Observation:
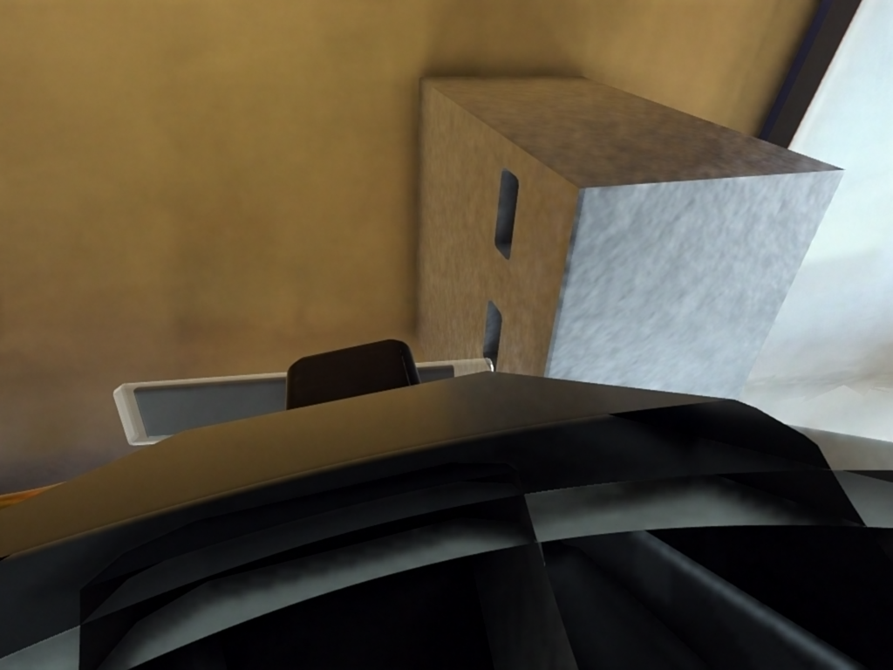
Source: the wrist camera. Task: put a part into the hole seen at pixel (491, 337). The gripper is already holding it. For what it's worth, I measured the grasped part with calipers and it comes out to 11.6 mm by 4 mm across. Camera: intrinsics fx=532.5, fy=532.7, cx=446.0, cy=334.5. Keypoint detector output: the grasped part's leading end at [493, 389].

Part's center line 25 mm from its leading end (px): [359, 398]
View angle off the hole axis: 69.5 degrees
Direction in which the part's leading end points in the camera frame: [1.00, -0.07, -0.01]
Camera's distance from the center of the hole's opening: 10.8 cm
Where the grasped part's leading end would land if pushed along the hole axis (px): [512, 385]
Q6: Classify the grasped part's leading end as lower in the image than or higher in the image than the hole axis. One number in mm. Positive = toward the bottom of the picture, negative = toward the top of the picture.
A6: 10
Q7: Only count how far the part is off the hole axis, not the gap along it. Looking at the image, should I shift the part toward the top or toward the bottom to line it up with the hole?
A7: Shift it toward the top of the image.
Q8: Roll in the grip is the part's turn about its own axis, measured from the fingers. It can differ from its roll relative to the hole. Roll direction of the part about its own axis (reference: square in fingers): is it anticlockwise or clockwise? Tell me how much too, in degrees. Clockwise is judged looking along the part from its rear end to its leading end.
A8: 13.7 degrees anticlockwise
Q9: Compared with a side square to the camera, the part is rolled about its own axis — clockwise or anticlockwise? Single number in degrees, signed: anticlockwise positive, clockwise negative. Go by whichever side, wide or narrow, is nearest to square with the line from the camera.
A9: -26.1
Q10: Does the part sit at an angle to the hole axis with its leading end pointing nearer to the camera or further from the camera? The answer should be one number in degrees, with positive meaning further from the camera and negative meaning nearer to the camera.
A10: -16.0
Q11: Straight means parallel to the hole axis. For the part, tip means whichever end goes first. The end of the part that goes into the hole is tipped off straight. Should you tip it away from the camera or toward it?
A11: away
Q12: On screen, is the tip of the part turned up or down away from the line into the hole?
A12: down
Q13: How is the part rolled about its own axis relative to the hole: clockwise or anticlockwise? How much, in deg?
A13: 15.7 degrees anticlockwise
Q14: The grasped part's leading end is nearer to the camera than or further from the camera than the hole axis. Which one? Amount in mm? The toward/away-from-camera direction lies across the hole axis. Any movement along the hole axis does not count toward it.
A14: 7 mm nearer
